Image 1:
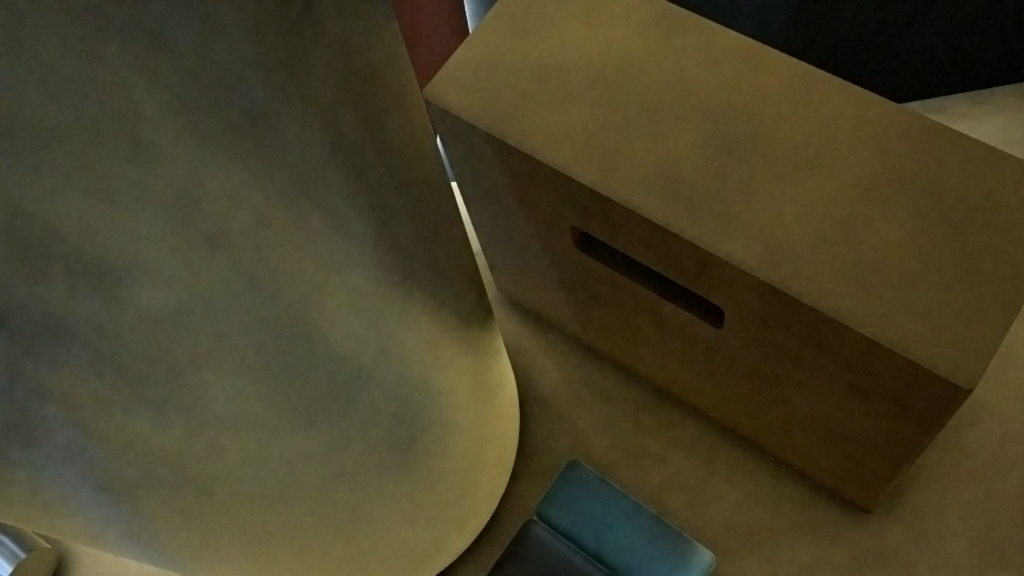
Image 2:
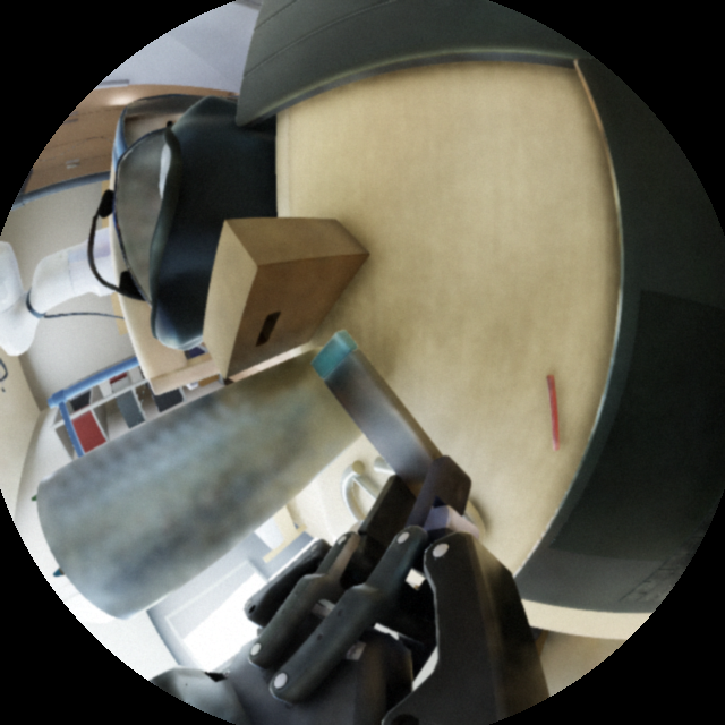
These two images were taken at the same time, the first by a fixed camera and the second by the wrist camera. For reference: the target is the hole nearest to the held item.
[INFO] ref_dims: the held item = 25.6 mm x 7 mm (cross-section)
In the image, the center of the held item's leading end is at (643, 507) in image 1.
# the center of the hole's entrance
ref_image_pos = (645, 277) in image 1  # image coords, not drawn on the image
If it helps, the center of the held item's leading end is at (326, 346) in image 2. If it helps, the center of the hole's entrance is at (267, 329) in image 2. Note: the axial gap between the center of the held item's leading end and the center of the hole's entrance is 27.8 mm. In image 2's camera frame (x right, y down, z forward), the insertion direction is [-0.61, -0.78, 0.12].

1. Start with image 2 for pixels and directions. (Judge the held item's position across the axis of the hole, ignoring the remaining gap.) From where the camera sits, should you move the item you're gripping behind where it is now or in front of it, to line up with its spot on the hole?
Behind
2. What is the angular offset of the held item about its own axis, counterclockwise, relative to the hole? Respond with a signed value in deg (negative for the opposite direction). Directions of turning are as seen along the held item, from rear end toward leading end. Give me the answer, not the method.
-6
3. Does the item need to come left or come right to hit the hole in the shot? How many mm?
Left, 18.6 mm
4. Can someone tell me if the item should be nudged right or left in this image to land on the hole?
It should be nudged left.
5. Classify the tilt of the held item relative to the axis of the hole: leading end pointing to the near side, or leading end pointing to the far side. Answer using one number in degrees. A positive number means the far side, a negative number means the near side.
-1
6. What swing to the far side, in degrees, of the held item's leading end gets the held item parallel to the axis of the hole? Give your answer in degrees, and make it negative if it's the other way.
+1
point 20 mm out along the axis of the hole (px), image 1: (571, 382)
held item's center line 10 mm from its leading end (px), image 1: (604, 563)
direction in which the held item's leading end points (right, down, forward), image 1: [0.59, -0.77, 0.25]
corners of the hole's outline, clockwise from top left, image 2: (267, 314), (281, 310), (267, 342), (254, 347)
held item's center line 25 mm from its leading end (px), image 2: (359, 389)
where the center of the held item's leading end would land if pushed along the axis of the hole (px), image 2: (293, 303)
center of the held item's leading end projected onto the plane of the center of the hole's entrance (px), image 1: (741, 357)
